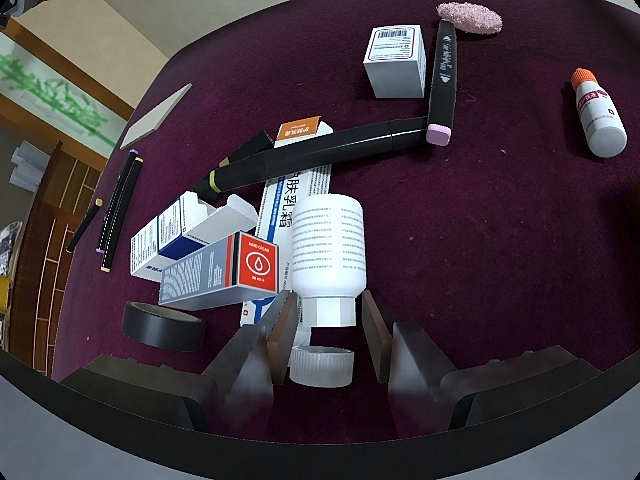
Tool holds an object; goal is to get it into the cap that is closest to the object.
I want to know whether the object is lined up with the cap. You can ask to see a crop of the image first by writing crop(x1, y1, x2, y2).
crop(230, 170, 440, 380)
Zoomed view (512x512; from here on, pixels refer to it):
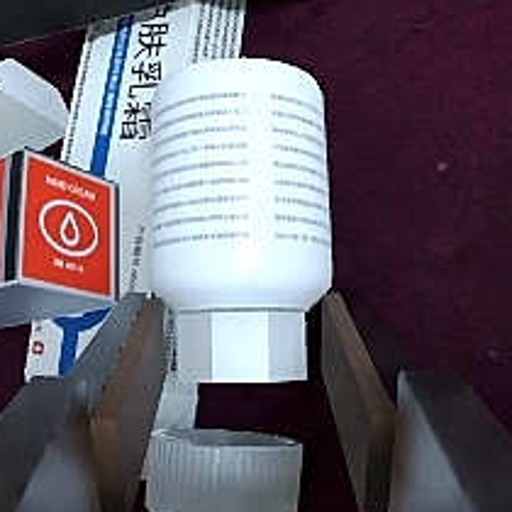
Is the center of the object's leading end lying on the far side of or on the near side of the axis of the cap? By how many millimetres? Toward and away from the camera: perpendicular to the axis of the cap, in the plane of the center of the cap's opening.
Unclear from this view: probably between 19 mm to the near side and 0 mm. A closer look or another angle would help.
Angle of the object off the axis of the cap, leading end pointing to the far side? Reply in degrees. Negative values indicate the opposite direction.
1
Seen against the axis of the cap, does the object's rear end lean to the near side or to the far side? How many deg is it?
1° to the near side
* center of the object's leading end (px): [242, 380]
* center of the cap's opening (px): [227, 437]
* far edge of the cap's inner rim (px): [228, 431]
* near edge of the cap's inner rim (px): [226, 444]
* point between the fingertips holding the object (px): [243, 335]
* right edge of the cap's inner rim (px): [293, 441]
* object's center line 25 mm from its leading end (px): [240, 243]
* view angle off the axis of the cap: 84°
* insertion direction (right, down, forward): [-0.08, 0.95, -0.29]
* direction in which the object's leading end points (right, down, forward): [0.01, 0.96, -0.28]
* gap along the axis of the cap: 12 mm
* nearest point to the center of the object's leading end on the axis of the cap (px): [232, 378]
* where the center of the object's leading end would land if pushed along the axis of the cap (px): [237, 443]
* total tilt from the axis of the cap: 5°
